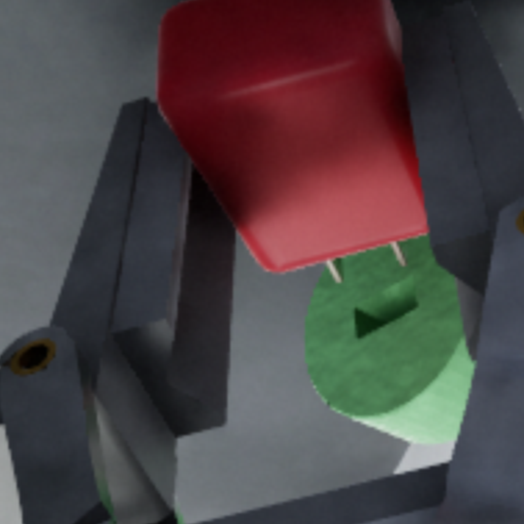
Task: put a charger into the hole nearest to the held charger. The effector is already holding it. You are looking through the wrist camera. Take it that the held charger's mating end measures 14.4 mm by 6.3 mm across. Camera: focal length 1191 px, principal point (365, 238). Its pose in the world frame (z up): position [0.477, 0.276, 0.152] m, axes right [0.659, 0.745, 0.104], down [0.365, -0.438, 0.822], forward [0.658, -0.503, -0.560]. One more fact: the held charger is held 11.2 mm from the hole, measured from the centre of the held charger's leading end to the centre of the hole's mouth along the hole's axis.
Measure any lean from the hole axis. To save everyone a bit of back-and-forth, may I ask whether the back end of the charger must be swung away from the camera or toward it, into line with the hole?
Away
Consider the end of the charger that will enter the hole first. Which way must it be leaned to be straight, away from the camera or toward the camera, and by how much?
Toward the camera, 15°
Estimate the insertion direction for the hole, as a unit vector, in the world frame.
[1.00, 0.00, 0.00]
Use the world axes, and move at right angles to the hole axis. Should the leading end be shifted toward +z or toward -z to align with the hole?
+z
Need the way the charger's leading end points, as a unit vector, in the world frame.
[0.90, -0.42, 0.07]
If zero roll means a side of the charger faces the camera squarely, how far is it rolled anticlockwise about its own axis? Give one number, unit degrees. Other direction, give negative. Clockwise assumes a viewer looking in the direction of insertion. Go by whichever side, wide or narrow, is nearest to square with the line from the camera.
-16
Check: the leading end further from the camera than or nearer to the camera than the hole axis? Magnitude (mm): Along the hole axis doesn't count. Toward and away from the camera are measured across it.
Nearer, 2.9 mm
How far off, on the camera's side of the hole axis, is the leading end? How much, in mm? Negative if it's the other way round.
2.9
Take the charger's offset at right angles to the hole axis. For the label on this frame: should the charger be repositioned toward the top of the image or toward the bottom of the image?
Bottom
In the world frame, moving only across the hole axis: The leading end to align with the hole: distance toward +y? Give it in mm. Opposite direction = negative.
-6.7
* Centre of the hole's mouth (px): (384, 307)
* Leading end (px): (371, 262)
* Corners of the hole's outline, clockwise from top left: (353, 306), (413, 274), (418, 308), (356, 340)
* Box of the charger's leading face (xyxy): [334, 239, 409, 285]
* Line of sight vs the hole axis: 47°
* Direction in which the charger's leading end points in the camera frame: [0.29, 0.57, 0.77]
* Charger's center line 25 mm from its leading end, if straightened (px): (276, 211)
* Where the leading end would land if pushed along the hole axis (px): (409, 282)
